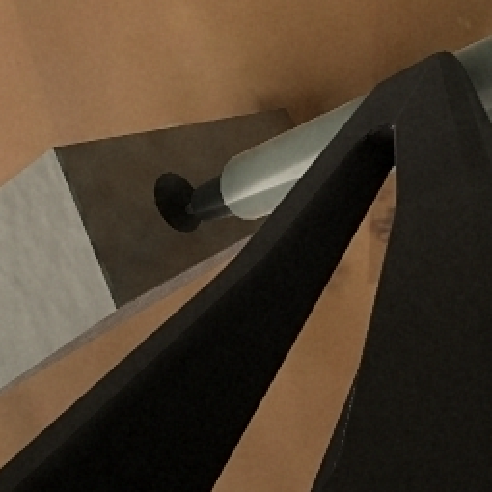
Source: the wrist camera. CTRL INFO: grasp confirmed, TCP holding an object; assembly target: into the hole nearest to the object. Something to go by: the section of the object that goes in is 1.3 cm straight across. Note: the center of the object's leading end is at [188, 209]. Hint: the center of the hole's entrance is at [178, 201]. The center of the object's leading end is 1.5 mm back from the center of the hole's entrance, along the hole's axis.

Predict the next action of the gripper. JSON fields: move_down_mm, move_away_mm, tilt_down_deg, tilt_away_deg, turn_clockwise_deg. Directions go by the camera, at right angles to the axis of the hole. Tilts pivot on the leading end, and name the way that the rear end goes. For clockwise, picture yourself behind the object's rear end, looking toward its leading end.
{"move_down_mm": -2.8, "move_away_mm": 0.4, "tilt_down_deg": -7, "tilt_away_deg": 24, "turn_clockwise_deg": 0}
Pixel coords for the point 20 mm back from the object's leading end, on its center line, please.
[237, 189]
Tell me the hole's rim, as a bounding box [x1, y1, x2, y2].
[154, 172, 201, 232]
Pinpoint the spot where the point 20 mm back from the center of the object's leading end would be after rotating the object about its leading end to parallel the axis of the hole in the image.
[253, 163]
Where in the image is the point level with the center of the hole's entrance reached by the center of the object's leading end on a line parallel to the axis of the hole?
[183, 212]
